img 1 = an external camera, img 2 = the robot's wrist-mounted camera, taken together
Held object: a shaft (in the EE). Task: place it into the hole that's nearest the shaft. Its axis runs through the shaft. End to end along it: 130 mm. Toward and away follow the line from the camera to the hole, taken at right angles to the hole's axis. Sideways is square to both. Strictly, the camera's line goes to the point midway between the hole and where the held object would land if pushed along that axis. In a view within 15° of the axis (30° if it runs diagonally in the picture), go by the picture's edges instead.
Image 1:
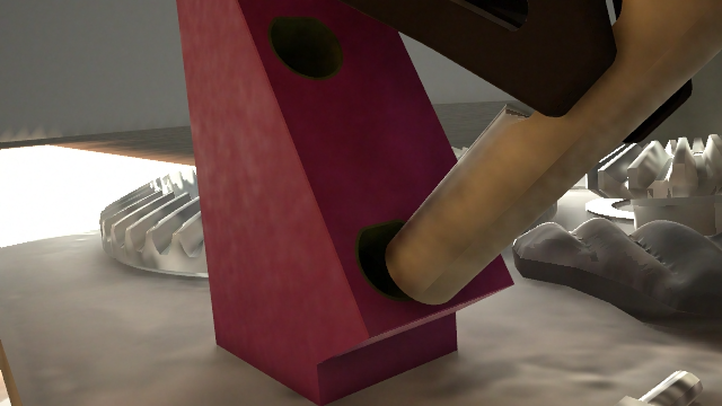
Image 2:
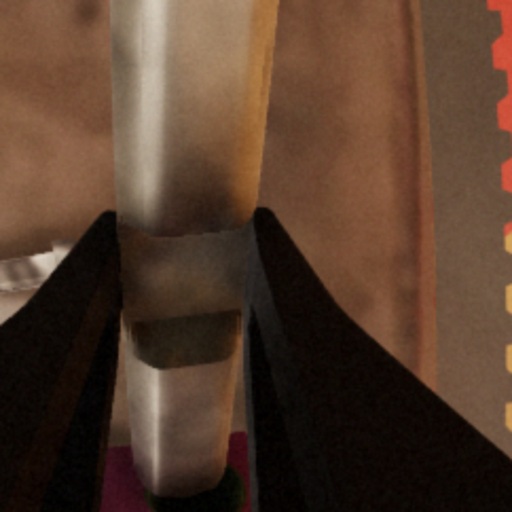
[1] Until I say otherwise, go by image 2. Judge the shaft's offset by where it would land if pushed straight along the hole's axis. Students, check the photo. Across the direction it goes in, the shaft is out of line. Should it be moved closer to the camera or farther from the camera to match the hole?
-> Closer

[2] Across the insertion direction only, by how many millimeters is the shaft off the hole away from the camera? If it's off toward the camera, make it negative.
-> +4.8 mm

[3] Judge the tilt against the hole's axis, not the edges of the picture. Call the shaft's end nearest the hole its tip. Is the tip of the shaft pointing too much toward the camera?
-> No

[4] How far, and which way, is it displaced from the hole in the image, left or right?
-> 3.7 mm left

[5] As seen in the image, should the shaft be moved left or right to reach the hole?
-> Right

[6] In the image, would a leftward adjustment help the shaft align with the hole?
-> No
